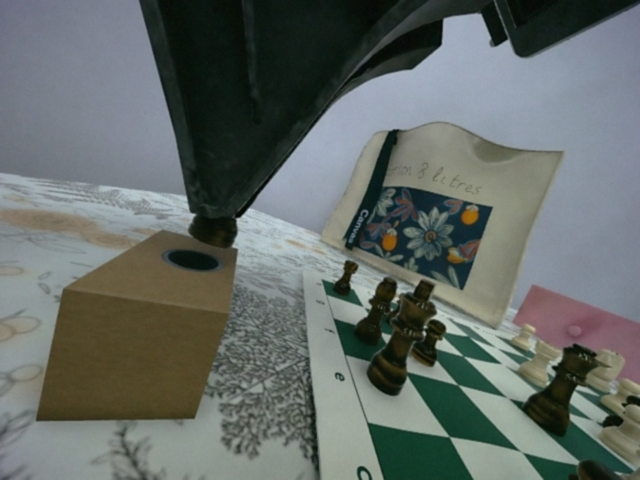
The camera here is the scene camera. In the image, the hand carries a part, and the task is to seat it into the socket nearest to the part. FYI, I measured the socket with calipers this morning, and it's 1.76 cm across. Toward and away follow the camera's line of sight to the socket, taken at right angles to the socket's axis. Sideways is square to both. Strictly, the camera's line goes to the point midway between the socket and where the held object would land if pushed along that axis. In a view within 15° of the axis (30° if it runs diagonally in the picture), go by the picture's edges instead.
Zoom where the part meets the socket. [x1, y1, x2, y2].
[140, 190, 260, 310]
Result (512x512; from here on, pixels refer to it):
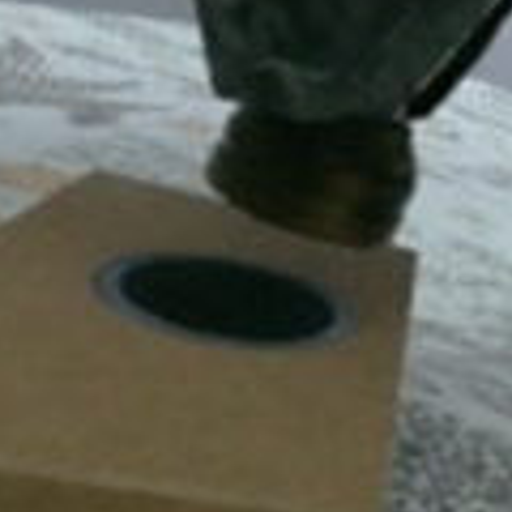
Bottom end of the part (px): (301, 207)
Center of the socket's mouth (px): (233, 298)
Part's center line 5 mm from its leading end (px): (324, 156)
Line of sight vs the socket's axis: 68.6 deg
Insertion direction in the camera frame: [-0.35, 0.93, 0.14]
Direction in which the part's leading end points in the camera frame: [-0.46, 0.88, 0.10]
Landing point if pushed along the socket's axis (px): (268, 316)
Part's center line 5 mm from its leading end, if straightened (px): (317, 154)
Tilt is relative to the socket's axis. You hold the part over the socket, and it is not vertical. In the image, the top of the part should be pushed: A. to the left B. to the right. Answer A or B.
A
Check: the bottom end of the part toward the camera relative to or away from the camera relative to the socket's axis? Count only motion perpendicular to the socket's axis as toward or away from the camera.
Toward
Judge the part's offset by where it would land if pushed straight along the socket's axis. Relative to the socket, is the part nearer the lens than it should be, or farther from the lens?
Nearer
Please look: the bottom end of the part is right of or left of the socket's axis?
Right
